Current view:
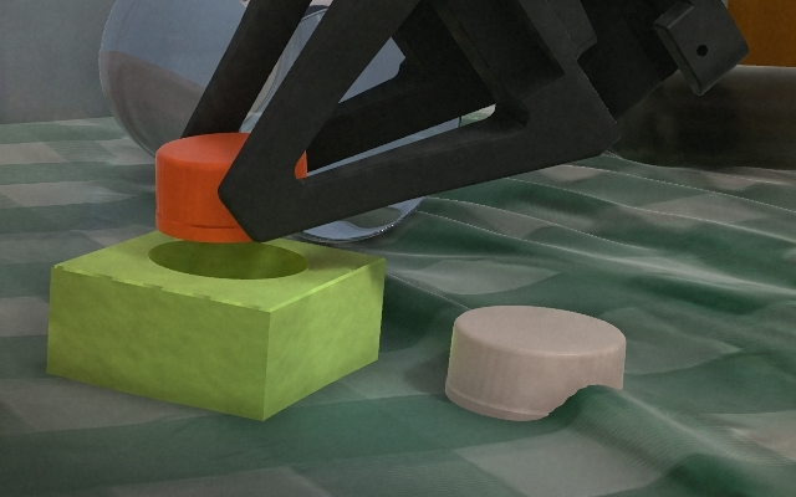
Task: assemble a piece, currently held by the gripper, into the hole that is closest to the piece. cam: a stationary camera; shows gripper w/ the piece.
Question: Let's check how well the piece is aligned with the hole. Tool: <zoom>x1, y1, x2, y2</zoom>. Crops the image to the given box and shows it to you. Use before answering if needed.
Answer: <zoom>40, 50, 340, 350</zoom>
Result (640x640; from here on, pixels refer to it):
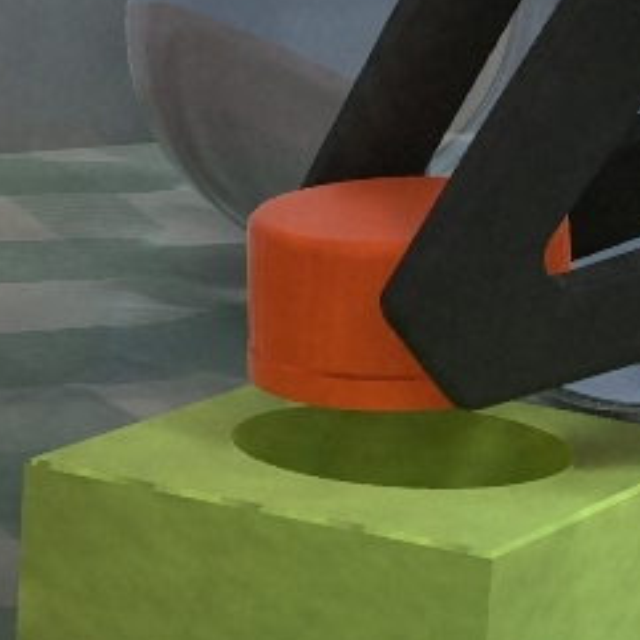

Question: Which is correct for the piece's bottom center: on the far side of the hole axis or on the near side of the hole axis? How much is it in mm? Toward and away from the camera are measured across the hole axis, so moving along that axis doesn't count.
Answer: Near side, 0.1 mm

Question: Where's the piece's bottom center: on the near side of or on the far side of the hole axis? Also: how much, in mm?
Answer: Near side, 0.1 mm

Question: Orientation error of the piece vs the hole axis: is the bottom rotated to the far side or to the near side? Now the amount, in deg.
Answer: Far side, 2°

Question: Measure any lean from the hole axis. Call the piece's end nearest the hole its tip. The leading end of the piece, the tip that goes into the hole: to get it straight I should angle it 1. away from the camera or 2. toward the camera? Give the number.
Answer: 2
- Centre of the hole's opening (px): (403, 444)
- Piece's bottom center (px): (413, 367)
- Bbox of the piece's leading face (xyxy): [248, 326, 576, 410]
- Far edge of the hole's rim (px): (406, 404)
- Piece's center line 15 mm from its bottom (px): (408, 222)
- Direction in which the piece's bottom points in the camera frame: [0.01, 0.96, 0.27]
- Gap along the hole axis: 8.1 mm
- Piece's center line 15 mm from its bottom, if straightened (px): (423, 221)
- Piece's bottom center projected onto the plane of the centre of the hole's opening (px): (408, 444)
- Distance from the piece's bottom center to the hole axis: 0.5 mm
